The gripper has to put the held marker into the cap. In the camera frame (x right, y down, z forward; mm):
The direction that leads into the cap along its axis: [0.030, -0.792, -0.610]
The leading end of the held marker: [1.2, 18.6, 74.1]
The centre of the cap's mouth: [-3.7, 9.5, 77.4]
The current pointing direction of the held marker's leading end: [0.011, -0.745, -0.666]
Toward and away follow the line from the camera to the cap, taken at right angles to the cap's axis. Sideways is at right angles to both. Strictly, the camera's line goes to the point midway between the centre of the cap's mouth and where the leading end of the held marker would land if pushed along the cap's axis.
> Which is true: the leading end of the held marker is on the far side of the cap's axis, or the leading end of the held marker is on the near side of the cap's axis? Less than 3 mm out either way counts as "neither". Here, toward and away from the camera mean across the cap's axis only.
Near side

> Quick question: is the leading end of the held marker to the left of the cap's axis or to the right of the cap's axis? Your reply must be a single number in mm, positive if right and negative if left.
5.1

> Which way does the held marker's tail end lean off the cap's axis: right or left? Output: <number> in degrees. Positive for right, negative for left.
1

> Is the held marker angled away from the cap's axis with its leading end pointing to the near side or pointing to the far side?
Near side
